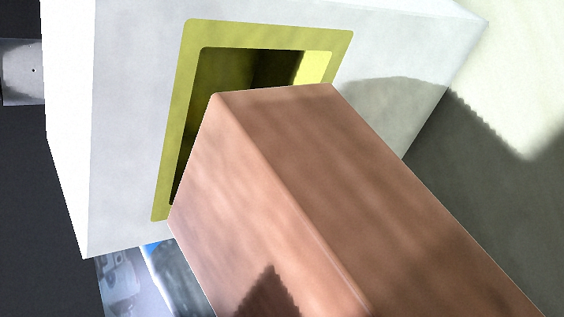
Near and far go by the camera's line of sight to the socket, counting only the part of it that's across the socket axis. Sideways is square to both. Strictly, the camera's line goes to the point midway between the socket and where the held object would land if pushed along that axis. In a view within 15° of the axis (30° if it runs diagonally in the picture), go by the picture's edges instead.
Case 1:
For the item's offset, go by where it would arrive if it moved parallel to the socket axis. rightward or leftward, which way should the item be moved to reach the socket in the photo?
rightward

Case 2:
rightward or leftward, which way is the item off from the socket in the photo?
leftward

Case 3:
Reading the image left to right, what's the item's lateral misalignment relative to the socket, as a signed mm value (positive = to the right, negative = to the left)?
-4 mm

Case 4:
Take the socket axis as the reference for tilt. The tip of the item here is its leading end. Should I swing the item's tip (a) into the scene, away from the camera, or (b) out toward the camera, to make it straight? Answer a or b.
a

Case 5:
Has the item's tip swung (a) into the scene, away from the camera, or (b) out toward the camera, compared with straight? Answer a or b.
b

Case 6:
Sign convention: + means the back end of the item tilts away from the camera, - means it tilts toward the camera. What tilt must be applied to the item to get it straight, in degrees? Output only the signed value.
-9

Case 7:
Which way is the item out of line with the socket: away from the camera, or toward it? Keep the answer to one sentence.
It is out of line toward the camera.

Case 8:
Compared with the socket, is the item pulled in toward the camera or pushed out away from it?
Pulled in
